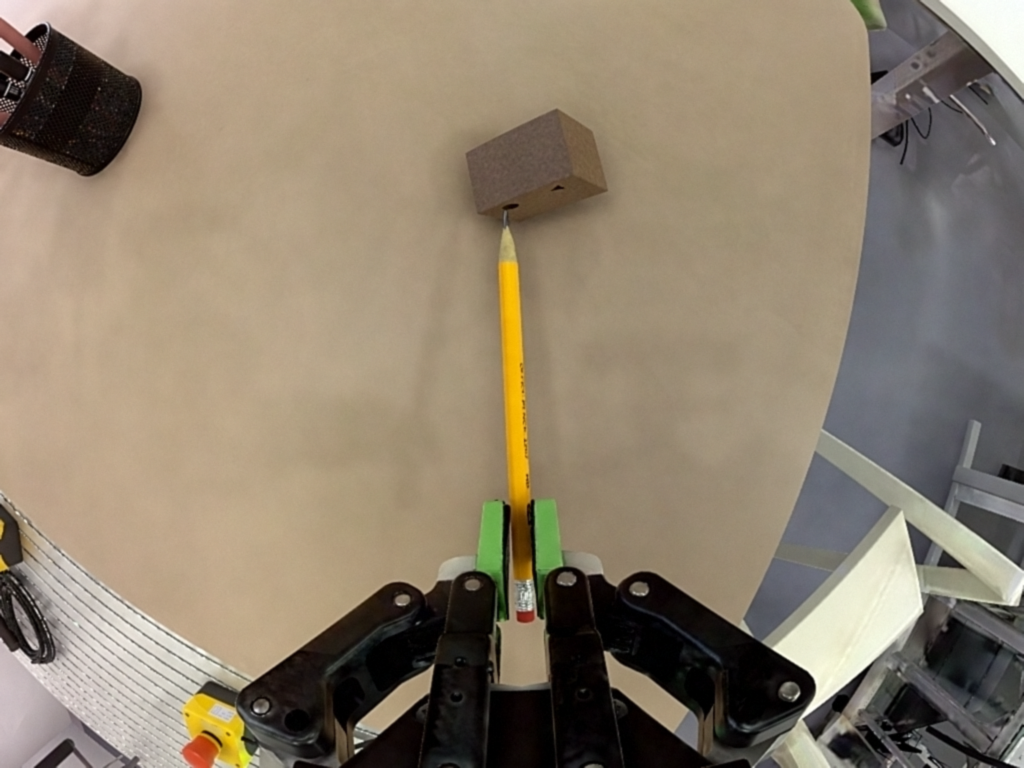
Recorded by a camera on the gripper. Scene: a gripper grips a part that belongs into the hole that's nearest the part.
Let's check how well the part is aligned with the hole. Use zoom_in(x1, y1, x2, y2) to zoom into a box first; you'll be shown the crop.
zoom_in(460, 170, 560, 270)
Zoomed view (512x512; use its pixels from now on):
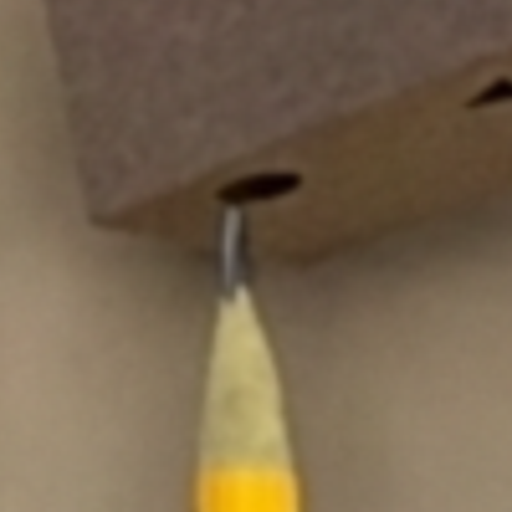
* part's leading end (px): (232, 202)
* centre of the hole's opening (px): (259, 188)
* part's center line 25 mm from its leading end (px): (245, 474)
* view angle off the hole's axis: 72°
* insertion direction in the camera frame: [-0.19, -0.98, -0.07]
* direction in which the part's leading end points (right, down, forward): [-0.05, -0.98, 0.18]
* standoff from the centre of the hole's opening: 0.9 mm
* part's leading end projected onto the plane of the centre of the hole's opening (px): (230, 192)
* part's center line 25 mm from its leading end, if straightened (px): (291, 492)

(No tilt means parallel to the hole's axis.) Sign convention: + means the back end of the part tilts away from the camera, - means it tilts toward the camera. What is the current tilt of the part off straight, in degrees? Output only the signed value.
-15

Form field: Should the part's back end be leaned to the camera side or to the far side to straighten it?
The back end should be leaned 15° to the far side.

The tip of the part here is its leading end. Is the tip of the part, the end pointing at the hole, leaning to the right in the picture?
Yes

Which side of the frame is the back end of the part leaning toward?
Left
